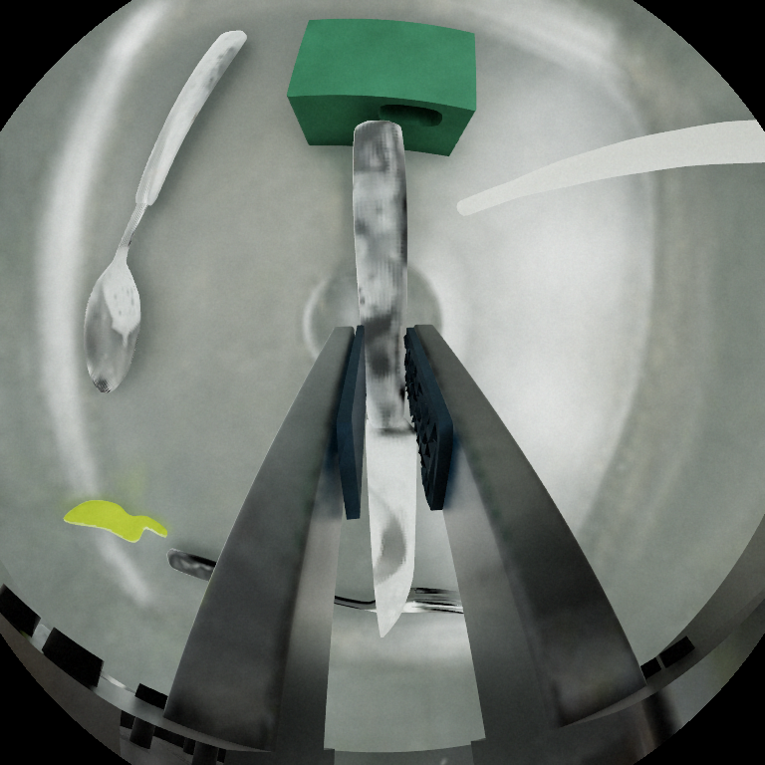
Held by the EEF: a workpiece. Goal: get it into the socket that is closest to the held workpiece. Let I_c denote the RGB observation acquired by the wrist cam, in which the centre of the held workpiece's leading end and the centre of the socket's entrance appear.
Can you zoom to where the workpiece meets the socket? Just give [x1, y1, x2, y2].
[230, 30, 450, 250]
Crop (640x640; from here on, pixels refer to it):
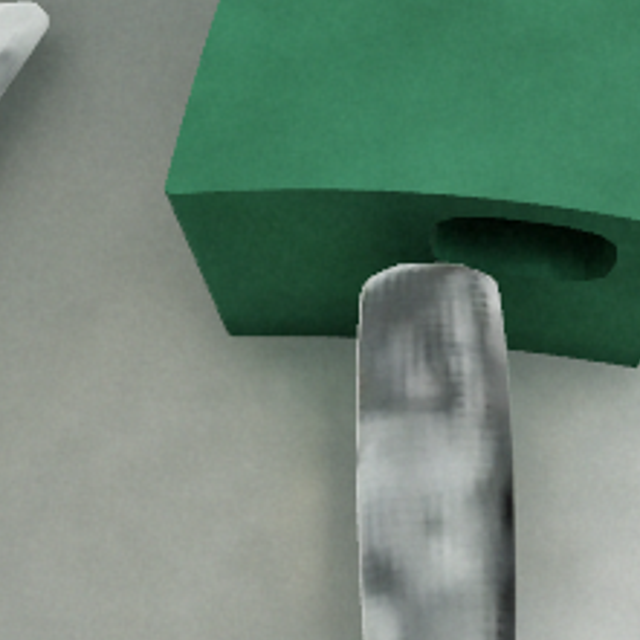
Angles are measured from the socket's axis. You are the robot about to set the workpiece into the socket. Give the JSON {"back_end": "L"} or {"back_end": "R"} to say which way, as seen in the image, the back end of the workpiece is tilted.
{"back_end": "R"}
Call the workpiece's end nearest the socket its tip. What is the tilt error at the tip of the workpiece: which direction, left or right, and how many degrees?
Left, 6°
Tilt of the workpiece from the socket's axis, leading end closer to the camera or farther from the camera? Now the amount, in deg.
farther, 4°
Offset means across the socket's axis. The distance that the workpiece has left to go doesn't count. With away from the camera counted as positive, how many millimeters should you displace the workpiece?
-2.6 mm
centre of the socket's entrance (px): [523, 249]
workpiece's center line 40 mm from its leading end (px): [437, 579]
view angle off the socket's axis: 56°
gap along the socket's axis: 3.1 mm
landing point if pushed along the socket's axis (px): [432, 252]
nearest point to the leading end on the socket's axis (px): [521, 270]
